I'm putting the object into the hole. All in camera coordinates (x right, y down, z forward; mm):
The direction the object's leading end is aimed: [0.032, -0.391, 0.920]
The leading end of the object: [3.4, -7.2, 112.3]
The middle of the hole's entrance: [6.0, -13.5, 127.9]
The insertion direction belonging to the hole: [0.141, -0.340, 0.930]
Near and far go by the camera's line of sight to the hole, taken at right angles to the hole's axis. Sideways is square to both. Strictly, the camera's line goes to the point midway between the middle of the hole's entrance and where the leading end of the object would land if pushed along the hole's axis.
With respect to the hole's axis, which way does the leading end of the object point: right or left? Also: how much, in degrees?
left, 7°

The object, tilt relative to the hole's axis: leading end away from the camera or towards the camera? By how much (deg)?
towards, 1°

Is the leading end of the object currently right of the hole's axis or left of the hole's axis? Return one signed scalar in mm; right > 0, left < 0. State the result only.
0.0
